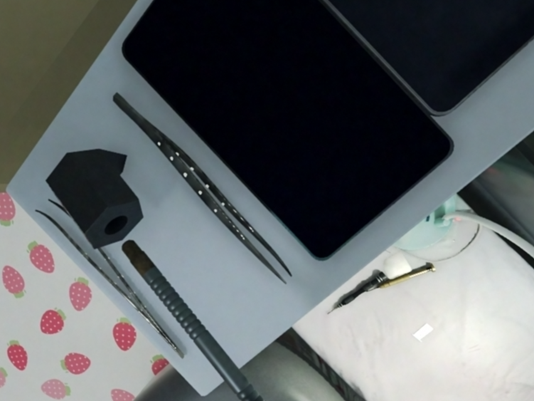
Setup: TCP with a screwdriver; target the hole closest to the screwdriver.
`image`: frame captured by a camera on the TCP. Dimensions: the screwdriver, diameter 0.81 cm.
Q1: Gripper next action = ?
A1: Swing the screwdriver's rear end 4 degrees closer to the camera, pivoting on its leading end. Move the screwdriver 6.2 mm farther from the camera. Then guide it straight in.
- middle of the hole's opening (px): (116, 225)
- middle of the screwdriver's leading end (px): (126, 243)
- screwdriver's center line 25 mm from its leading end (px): (158, 284)
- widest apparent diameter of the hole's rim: 27 px
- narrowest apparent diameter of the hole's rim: 13 px
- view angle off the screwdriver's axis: 68 degrees
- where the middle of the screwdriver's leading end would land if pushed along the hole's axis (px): (110, 221)
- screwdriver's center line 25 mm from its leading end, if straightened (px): (157, 284)
